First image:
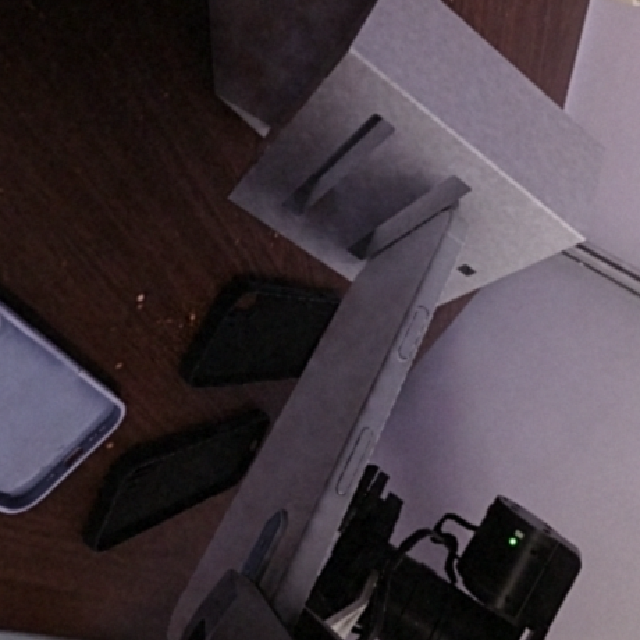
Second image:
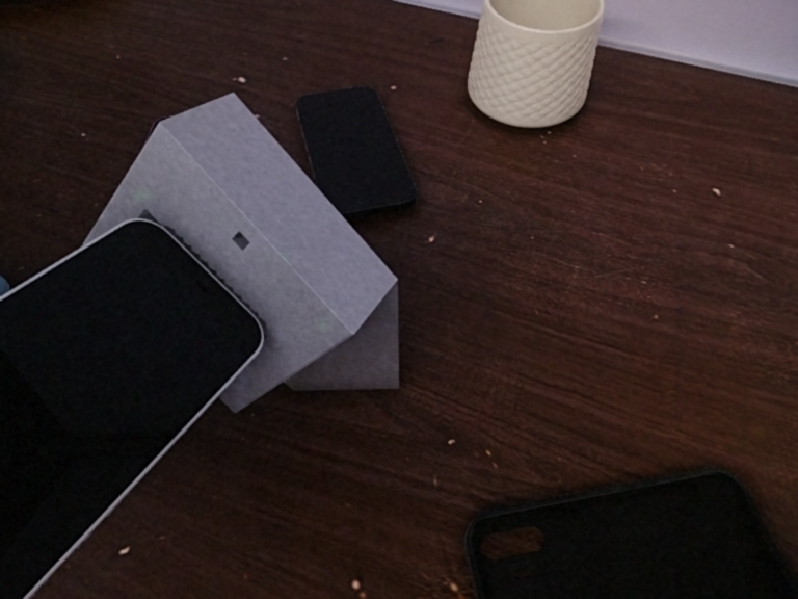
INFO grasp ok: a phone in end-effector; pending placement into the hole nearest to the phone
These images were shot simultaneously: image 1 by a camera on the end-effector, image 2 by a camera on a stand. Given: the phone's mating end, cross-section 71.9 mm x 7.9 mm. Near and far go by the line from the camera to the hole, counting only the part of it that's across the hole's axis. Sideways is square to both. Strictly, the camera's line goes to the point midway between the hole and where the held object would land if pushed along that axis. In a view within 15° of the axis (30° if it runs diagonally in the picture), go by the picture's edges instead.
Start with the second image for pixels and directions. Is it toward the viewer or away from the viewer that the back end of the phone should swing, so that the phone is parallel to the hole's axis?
toward

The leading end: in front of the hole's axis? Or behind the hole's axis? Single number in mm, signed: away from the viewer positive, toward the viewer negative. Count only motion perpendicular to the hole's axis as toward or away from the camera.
-7

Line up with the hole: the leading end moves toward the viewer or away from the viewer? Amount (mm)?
away, 7 mm

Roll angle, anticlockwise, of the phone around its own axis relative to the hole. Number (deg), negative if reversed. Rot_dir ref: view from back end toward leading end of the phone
2

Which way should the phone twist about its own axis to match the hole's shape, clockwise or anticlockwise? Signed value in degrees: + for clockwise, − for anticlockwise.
2

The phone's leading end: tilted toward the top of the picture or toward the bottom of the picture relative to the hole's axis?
up

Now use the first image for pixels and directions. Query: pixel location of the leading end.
(412,241)

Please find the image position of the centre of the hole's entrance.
(401,223)

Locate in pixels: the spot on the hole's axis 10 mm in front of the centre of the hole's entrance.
(393,243)

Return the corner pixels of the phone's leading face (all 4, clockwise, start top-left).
(367,260), (450,204), (467,218), (382,271)

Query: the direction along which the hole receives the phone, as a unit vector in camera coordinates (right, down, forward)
[0.33, -0.78, 0.52]

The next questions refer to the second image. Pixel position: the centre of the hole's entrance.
(203,279)

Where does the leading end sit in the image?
(209,277)

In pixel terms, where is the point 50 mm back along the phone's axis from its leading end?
(115,353)

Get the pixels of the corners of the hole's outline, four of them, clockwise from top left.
(145,207), (268,338), (258,346), (137,219)

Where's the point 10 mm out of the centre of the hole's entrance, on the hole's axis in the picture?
(188,291)

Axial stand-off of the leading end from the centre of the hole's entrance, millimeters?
3 mm

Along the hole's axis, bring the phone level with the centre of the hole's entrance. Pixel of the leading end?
(213,273)

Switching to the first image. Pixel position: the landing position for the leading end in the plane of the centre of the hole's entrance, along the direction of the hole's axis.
(415,235)

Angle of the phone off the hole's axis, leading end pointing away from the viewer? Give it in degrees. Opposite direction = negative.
0
